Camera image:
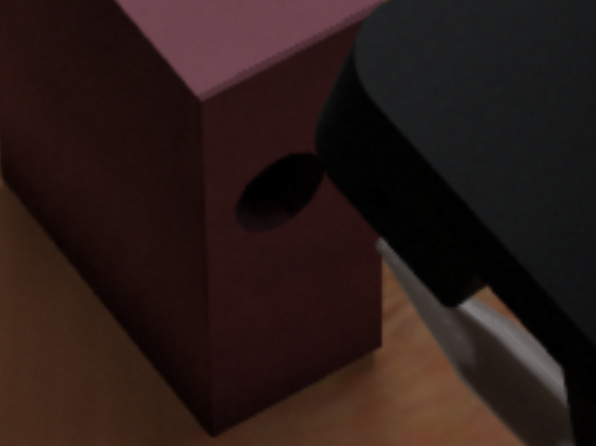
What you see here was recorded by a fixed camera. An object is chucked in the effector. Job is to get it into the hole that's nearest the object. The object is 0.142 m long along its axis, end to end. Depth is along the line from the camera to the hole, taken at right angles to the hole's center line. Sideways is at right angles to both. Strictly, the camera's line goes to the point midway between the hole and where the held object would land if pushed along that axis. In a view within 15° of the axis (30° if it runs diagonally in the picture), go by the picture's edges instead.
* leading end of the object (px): (378, 242)
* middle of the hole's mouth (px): (279, 192)
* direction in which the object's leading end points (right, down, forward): [-0.67, -0.68, 0.30]
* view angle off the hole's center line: 58 degrees
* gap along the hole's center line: 15.1 mm
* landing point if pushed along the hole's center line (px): (291, 140)

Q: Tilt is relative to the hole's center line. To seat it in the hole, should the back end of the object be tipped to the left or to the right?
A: left

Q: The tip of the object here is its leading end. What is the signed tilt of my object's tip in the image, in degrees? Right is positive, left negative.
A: -4°

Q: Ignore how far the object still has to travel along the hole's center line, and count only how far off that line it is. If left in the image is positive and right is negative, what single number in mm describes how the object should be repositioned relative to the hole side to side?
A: +4.3 mm

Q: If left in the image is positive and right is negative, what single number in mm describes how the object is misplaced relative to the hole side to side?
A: -4.3 mm

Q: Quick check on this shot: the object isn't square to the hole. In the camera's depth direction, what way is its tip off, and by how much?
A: Toward the camera, 13°

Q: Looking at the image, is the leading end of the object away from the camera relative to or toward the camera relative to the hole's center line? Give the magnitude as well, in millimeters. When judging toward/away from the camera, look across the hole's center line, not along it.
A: toward, 5.9 mm

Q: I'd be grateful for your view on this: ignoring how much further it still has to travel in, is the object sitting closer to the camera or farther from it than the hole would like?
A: closer
